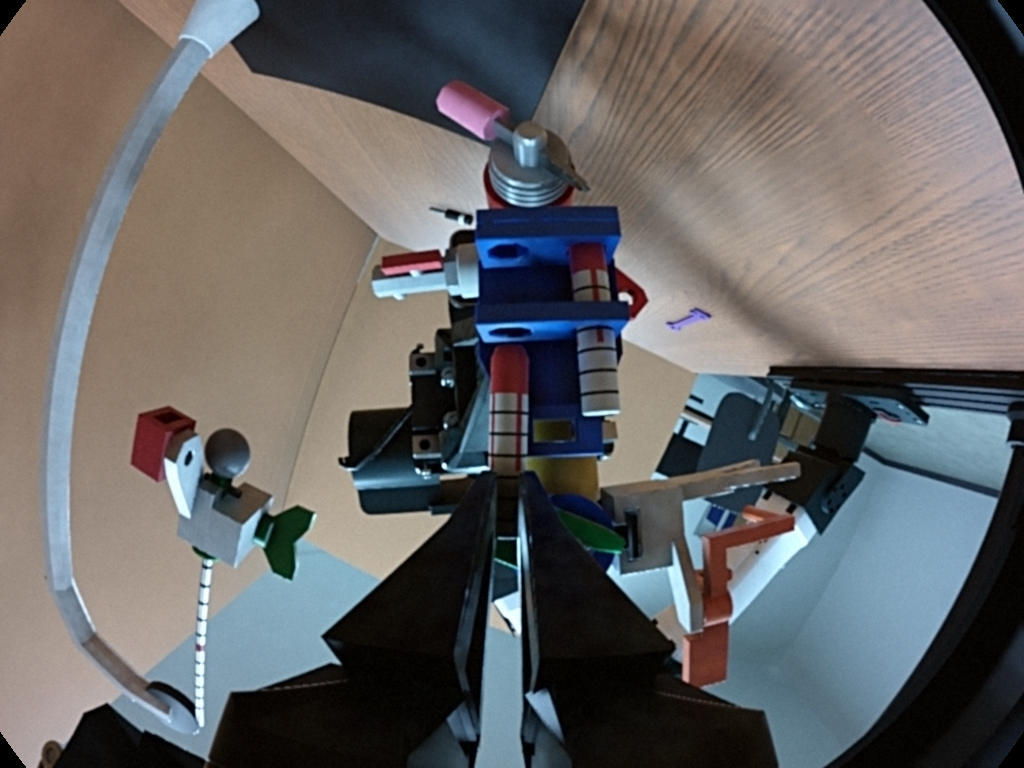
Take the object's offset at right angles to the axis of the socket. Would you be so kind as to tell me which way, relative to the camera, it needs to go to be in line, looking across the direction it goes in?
Toward the camera
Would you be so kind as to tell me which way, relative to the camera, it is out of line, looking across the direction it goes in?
Away from the camera
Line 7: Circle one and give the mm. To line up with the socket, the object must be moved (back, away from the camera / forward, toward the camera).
Forward, toward the camera, 3.0 mm
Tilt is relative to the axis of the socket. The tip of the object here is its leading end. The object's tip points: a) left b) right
b
